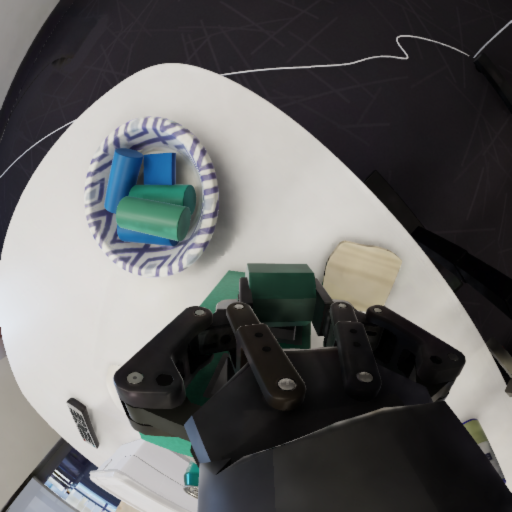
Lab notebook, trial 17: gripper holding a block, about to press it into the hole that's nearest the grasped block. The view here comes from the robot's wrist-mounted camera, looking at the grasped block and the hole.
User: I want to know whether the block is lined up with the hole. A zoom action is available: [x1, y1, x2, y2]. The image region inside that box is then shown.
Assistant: [210, 250, 350, 390]
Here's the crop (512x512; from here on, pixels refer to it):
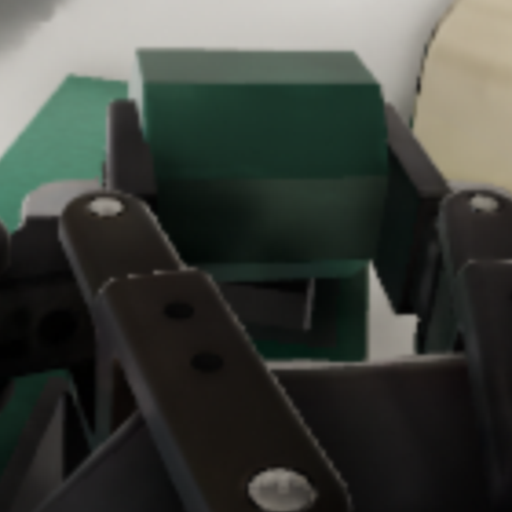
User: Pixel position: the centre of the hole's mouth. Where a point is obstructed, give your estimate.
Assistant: (205, 253)
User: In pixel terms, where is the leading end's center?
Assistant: (237, 257)
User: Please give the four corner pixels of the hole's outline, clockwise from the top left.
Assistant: (121, 189), (320, 217), (309, 330), (68, 292)
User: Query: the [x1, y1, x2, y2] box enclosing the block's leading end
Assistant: [126, 228, 354, 288]
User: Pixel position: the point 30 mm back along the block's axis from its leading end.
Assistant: (252, 110)
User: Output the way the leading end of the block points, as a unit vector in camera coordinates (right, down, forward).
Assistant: [-0.05, 0.95, 0.32]
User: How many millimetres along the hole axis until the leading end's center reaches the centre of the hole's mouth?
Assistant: 1 mm
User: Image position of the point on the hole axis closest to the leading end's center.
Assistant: (205, 247)
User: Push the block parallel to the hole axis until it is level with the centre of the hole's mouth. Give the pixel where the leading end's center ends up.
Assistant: (237, 262)
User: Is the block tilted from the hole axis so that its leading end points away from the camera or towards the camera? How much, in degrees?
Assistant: Away, 1°
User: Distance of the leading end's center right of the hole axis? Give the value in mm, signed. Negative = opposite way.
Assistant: 6
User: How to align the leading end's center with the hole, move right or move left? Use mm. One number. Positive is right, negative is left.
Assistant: -6
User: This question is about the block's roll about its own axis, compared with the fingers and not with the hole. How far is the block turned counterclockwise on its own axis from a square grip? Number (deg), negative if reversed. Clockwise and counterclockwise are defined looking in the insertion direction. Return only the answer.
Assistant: 2
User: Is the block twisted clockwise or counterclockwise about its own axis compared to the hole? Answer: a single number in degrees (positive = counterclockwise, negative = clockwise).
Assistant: 17
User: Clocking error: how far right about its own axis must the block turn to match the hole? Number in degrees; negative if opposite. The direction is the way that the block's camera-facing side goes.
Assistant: -17
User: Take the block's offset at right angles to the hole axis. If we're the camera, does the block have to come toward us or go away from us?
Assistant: away from us
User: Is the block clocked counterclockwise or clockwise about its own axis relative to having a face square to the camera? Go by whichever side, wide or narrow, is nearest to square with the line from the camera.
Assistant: Counterclockwise
